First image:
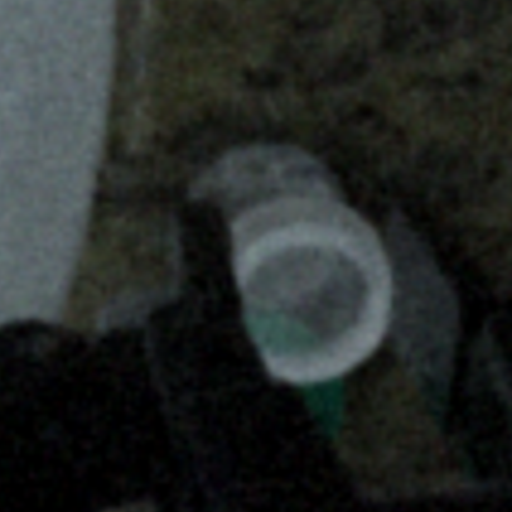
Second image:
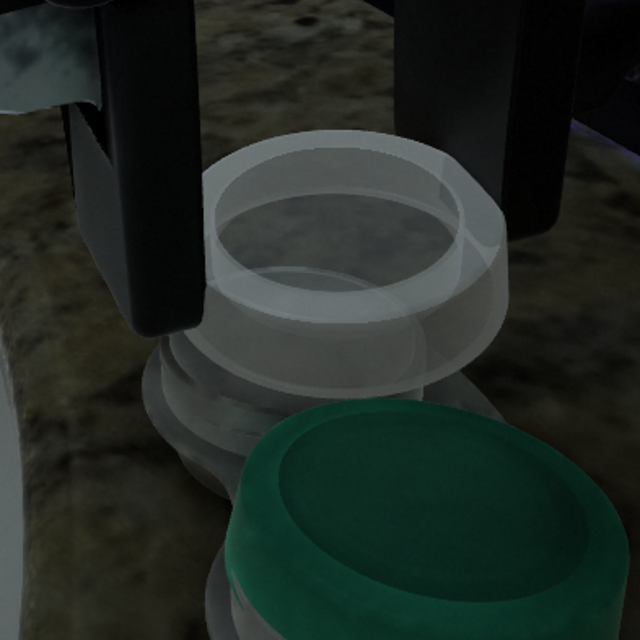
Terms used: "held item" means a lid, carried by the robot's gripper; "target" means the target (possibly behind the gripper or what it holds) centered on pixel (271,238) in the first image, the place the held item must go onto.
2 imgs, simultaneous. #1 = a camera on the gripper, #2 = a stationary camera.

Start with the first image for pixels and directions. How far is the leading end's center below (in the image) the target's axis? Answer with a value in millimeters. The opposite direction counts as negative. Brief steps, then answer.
Leading end at (295, 281), target at (271, 238)
Gap along the axis ≈ 8.7 mm
Pushed straight on, it lands at (284, 263)
Its miss has a component of 25.5 px down in the image
Scale that way ≈ 5.31 px/mm
Offset = 25.5 / 5.31 = 4.8 mm
So: 4.8
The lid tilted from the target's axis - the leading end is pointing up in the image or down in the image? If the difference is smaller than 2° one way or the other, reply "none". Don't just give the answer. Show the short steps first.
Leading end at (295, 281)
10 mm back along its center line: (306, 310)
If it were straight, that would be at (310, 304)
The difference has a component of 6.5 px down in the image
At about 5.77 px/mm, that's 6.5 / 5.77 = 1.1 mm
Its tail end leans asin(1.1 / 10) = 6° that way, so its leading end points up in the image
So: up
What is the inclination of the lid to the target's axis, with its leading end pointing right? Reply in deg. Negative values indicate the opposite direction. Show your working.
Leading end at (295, 281)
10 mm back along its center line: (306, 310)
If it were straight, that would be at (310, 304)
The difference has a component of 3.9 px left
At about 6.04 px/mm, that's 3.9 / 6.04 = 0.6 mm
Its tail end leans asin(0.6 / 10) = 3° that way, so its leading end points right
So: 3
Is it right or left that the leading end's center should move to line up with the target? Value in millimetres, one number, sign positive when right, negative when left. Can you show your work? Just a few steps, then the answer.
Leading end at (295, 281), target at (271, 238)
Gap along the axis ≈ 8.7 mm
Pushed straight on, it lands at (284, 263)
Its miss has a component of 13.5 px right
Scale that way ≈ 5.5 px/mm
Offset = 13.5 / 5.5 = 2.5 mm
So: -2.5
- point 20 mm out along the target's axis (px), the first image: (298, 279)
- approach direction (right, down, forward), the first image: [-0.13, -0.24, 0.96]
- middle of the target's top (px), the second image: (289, 334)
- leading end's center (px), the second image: (332, 284)
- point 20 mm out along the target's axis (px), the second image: (290, 168)
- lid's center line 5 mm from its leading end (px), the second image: (333, 246)
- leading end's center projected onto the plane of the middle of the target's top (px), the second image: (331, 355)
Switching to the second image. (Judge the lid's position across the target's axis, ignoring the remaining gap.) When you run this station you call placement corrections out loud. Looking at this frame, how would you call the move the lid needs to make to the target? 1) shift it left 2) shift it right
1
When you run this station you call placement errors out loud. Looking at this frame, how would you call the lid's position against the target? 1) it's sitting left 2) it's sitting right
2
